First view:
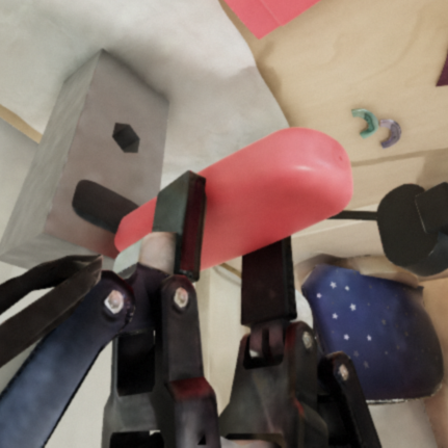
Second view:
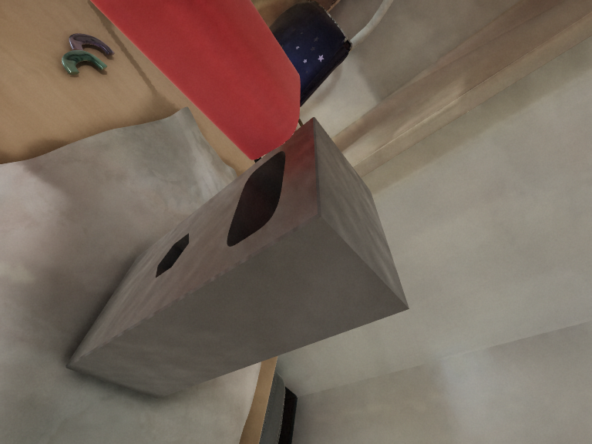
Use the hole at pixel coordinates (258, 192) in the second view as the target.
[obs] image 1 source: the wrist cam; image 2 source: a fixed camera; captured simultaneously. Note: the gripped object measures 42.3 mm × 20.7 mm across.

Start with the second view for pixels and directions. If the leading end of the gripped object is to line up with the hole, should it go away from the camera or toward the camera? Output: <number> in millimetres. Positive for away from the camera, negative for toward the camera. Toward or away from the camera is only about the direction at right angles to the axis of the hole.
-13.0
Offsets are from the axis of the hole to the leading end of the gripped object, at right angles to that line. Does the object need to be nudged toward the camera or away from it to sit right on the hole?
Toward it
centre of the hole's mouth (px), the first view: [112, 211]
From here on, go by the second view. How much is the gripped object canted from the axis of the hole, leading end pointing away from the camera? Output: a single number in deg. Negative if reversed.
12
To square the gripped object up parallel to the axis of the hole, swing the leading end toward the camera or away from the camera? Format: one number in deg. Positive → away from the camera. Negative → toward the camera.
-12
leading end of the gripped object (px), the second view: [275, 112]
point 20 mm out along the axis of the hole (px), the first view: [139, 197]
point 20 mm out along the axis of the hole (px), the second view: [210, 146]
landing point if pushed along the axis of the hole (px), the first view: [139, 253]
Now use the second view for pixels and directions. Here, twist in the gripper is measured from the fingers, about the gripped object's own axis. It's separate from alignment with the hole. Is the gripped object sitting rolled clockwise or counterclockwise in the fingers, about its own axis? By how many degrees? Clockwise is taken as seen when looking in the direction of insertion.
4 degrees clockwise
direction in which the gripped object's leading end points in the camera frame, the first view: [-0.63, 0.43, 0.64]
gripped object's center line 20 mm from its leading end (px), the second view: [232, 59]
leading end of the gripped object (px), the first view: [155, 247]
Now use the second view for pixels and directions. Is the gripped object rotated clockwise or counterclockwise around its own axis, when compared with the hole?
clockwise
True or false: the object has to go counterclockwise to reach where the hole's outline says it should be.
True.
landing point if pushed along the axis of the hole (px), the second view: [297, 138]
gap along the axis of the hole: 11.7 mm
